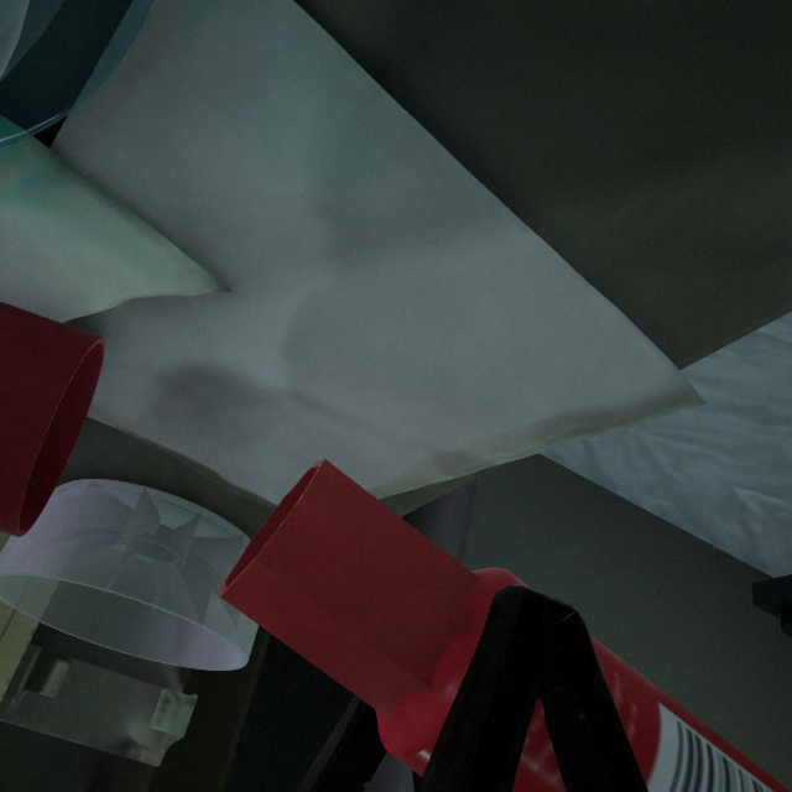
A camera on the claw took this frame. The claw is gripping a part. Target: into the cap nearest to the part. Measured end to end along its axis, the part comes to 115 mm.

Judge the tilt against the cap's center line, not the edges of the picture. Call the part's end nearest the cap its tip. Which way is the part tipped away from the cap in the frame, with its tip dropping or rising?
rising
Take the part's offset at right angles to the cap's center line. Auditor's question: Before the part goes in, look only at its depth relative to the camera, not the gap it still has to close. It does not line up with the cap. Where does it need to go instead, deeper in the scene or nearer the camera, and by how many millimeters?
Deeper in the scene, 5.7 mm
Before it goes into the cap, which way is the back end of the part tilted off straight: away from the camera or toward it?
The back end is tilted 3° toward the camera.
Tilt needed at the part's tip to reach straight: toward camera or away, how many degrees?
Toward, 3°
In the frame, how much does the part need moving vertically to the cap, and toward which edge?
3.3 mm, toward the top edge
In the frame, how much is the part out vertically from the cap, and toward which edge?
3.3 mm, toward the bottom edge
